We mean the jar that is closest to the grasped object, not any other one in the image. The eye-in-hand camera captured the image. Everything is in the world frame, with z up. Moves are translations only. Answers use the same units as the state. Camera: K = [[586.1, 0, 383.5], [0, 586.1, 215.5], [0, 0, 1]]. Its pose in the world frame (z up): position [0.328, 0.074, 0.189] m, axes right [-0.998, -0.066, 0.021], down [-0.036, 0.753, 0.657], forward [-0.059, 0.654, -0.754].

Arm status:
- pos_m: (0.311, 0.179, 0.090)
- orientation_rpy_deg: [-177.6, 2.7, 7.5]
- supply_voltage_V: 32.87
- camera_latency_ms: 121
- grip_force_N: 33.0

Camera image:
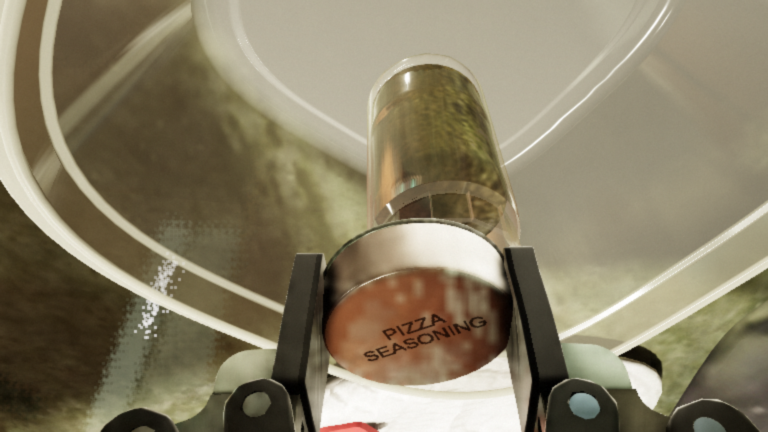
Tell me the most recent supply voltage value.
32.87 V
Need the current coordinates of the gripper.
(0.311, 0.179, 0.090)
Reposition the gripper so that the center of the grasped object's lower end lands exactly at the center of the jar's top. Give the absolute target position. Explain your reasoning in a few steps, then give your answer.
Now at (0.311, 0.179, 0.090)
Move by (-0.010, 0.003, -0.007)
x: 0.311 - 0.010 = 0.301
y: 0.179 + 0.003 = 0.182
z: 0.090 - 0.007 = 0.083
Final answer: (0.301, 0.182, 0.083)
